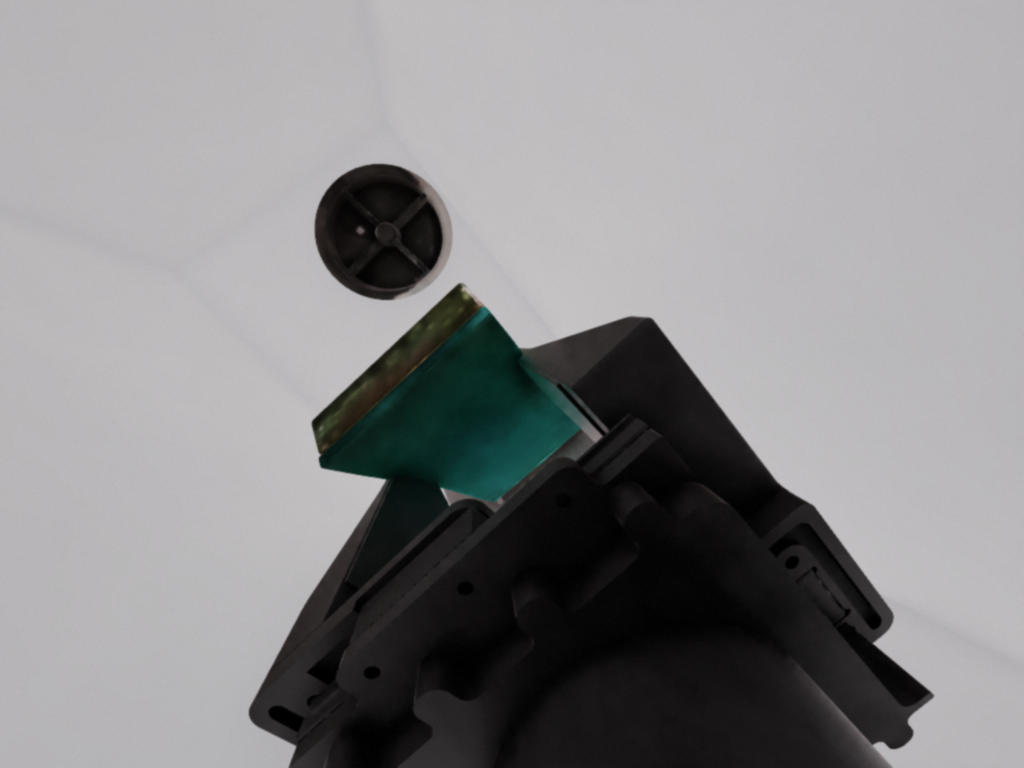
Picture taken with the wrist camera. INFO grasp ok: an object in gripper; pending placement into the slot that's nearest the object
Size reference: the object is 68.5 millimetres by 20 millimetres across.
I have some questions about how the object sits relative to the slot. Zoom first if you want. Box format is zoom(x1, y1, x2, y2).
zoom(310, 310, 600, 600)
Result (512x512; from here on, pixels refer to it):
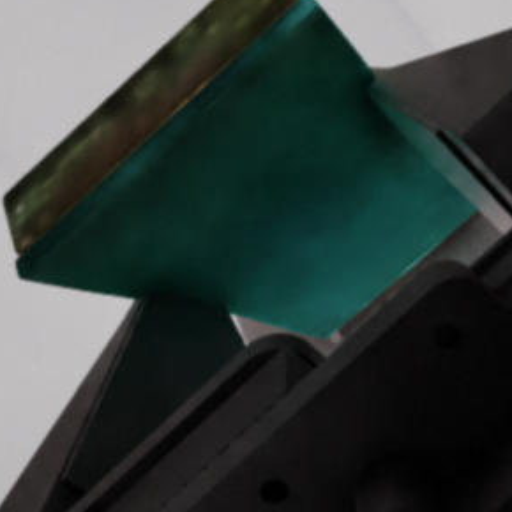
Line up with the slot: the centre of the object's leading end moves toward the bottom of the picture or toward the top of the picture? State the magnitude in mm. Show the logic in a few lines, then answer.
Leading end at [389, 248], slot at [392, 249]
Gap along the axis ≈ 3.5 mm
Pushed straight in, it lands at [392, 248]
Its miss has a component of 0.3 px toward the top of the picture
Scale that way ≈ 3.08 px/mm
Offset = 0.3 / 3.08 = 0.1 mm
Answer: 0.1 mm down
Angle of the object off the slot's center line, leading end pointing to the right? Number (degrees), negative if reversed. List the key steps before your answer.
Leading end at [389, 248]
50 mm back along its center line: [315, 206]
If it were straight, that would be at [348, 242]
The difference has a component of 34.6 px to the left
At about 3.81 px/mm, that's 34.6 / 3.81 = 9.1 mm
Its rear end leans asin(9.1 / 50) = 10° that way, so its leading end points to the right
Answer: 10
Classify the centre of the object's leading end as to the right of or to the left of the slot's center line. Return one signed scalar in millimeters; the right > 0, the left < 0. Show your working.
Leading end at [389, 248], slot at [392, 249]
Gap along the axis ≈ 3.5 mm
Pushed straight in, it lands at [392, 248]
Its miss has a component of 0.7 px to the left
Scale that way ≈ 2.97 px/mm
Offset = 0.7 / 2.97 = 0.2 mm
Answer: -0.2
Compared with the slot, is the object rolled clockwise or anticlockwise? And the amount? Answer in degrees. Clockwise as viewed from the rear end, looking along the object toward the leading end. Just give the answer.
1° clockwise
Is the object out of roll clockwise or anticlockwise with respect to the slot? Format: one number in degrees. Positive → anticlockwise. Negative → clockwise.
-1
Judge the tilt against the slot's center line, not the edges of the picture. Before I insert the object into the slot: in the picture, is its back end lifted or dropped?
Lifted
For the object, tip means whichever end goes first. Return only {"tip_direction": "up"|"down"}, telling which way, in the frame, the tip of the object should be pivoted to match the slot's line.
{"tip_direction": "up"}
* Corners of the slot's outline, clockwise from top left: [296, 292], [450, 155], [494, 202], [334, 344]
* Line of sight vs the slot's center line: 12°
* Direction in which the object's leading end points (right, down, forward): [0.43, 0.38, 0.82]
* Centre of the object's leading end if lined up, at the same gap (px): [390, 248]
